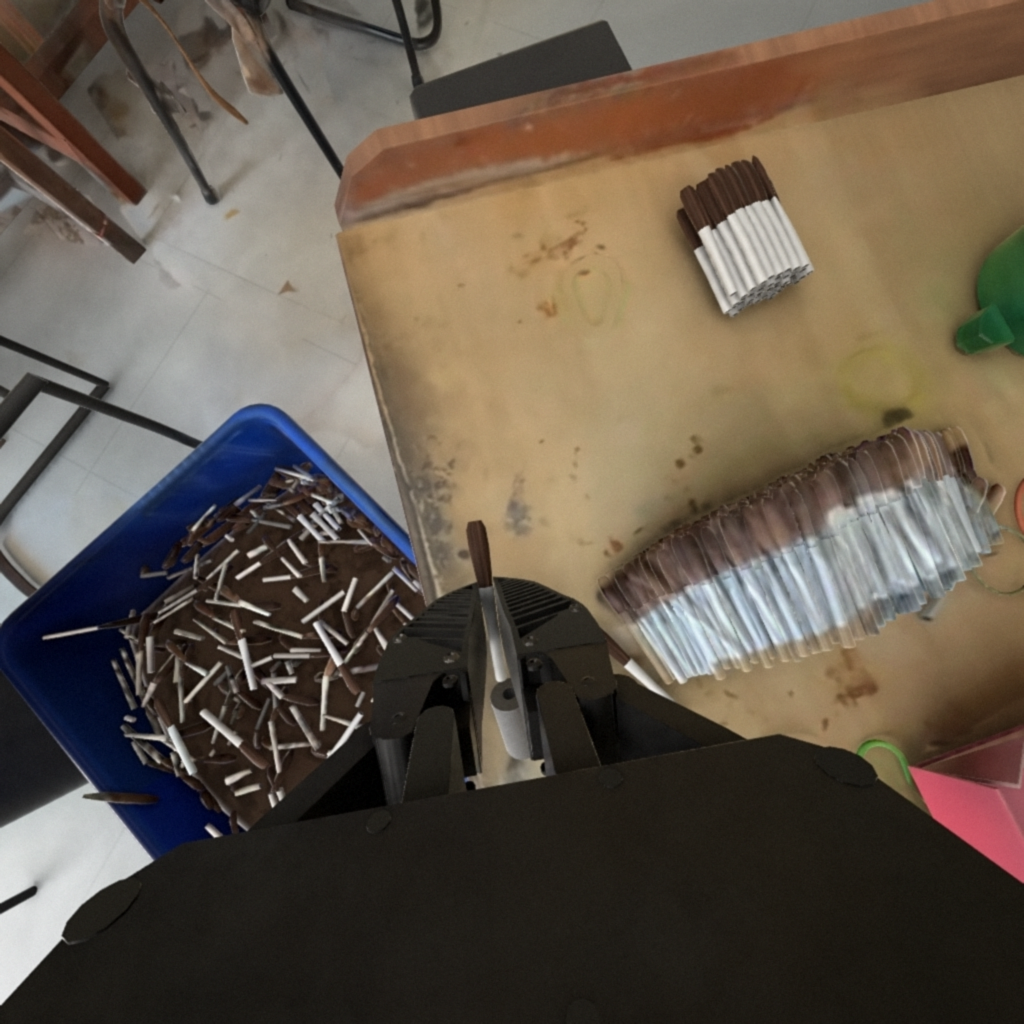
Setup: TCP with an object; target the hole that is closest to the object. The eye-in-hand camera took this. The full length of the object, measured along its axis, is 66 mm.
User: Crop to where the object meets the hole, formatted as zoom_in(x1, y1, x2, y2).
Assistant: zoom_in(420, 580, 570, 730)
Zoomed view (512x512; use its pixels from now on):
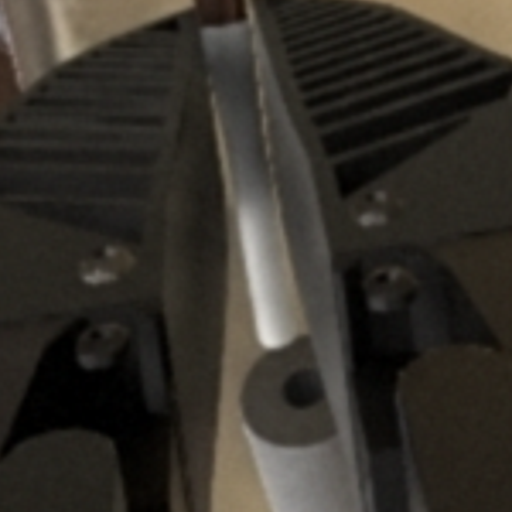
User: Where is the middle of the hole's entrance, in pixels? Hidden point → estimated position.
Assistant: [304, 388]
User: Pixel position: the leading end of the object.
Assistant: [278, 335]
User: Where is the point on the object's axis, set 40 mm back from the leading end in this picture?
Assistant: [223, 21]
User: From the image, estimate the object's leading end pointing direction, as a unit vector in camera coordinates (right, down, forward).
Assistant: [0.15, 0.97, 0.20]
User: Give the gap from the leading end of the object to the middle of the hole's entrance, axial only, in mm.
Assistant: 10.8 mm
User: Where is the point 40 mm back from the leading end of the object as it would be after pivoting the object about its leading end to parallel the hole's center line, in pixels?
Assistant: [196, 70]
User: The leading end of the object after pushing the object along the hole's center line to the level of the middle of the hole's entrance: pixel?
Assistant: [297, 397]
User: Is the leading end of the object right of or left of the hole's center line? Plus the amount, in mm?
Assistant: Left, 1.2 mm
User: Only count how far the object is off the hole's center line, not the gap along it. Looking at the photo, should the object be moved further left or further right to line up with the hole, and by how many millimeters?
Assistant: Further right, 1.2 mm
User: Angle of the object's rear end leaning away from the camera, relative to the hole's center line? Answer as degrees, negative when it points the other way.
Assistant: +13
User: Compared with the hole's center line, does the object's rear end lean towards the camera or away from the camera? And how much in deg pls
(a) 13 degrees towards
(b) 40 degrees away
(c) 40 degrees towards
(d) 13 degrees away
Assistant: d
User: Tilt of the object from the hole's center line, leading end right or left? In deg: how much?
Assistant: Left, 6 degrees
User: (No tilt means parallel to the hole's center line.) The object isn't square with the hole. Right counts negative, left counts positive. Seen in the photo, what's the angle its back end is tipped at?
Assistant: -6°
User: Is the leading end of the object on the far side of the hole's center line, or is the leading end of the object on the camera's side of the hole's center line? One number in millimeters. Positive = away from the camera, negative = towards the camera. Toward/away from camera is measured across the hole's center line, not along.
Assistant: -0.9
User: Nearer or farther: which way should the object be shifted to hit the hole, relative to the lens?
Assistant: Farther
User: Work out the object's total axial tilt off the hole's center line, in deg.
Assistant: 14 degrees
